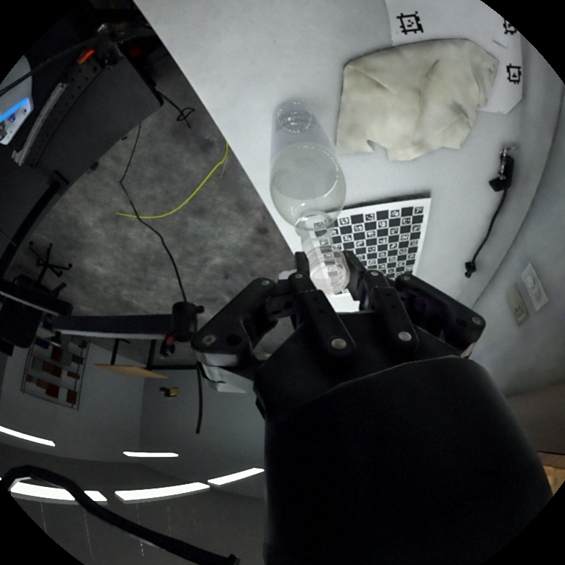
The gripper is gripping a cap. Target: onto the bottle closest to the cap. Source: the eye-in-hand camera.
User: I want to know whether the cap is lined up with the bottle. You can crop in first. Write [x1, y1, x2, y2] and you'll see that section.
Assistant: [260, 170, 390, 300]
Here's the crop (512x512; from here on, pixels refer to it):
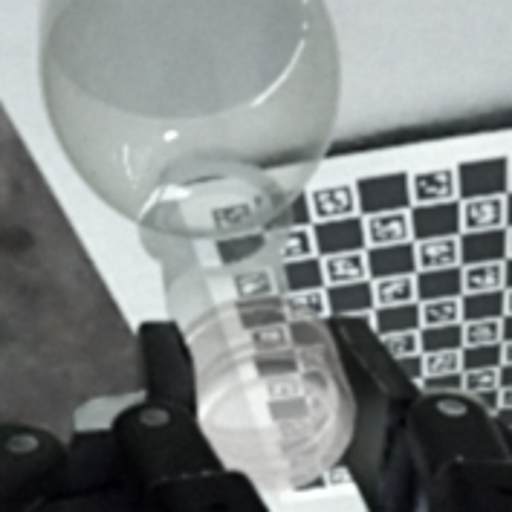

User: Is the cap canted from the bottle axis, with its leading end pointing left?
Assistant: Yes

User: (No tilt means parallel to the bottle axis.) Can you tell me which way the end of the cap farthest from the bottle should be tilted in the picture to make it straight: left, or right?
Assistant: Left

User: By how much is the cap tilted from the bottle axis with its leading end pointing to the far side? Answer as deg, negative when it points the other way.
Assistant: 15

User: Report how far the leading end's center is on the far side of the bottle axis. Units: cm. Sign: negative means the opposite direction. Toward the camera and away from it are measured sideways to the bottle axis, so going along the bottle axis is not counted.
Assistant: 0.61

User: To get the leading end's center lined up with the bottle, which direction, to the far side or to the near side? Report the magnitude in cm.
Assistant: Near side, 0.61 cm
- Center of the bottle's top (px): (216, 230)
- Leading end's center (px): (252, 365)
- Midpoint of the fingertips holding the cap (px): (249, 362)
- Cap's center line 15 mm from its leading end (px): (266, 418)
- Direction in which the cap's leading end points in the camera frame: [-0.02, -0.67, 0.74]
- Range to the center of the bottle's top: 18.7 cm
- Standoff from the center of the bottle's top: 2.96 cm
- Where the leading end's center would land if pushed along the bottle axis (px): (234, 249)
